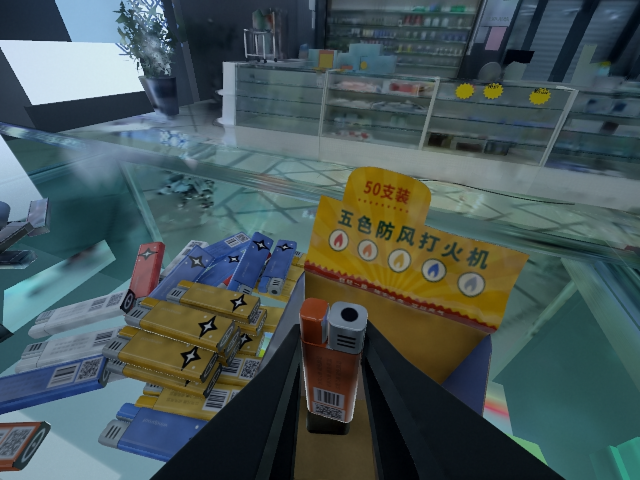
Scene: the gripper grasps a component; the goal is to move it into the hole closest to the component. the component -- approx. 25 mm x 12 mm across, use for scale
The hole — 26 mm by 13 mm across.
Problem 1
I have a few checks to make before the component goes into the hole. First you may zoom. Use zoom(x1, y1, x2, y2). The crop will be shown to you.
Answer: zoom(240, 300, 420, 480)
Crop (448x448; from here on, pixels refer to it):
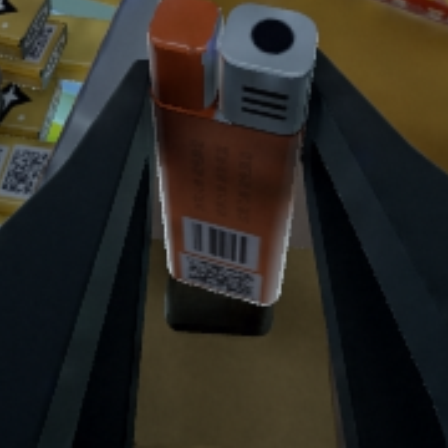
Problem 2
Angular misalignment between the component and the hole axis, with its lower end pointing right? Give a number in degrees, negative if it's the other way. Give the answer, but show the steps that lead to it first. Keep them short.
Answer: Lower end at x=226, y=263
50 mm back along its center line: x=228, y=144
If it were straight, that would be at x=246, y=145
The difference has a component of 17.8 px left
At about 5.77 px/mm, that's 17.8 / 5.77 = 3.1 mm
Its back end leans asin(3.1 / 50) = 4° that way, so its lower end points right
Answer: 4
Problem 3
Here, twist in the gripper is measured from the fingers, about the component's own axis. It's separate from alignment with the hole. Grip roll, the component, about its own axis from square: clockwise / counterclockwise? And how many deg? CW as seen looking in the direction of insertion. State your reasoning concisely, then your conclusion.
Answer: Across its lower end, its midline runs from x=172, y=248 to x=282, y=279
Square in the fingers, that would run from x=169, y=264 to x=282, y=263
So it's rolled about 15° clockwise
Answer: 15° clockwise
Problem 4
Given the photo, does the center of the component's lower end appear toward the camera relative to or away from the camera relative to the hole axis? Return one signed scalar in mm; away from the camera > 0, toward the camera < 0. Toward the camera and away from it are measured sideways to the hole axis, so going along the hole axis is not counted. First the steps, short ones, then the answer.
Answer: Lower end at x=226, y=263, hole at x=219, y=301
Gap along the axis ≈ 21.4 mm
Pushed straight in, it lands at x=219, y=300
Its miss has a component of 1.4 px away from the camera
Scale that way ≈ 4.74 px/mm
Offset = 1.4 / 4.74 = 0.3 mm
Answer: 0.3
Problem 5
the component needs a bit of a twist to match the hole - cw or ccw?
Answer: ccw
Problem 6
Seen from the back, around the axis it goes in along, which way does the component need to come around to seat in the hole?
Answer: Counterclockwise
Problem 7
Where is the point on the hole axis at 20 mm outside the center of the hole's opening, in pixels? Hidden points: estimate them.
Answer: x=224, y=267
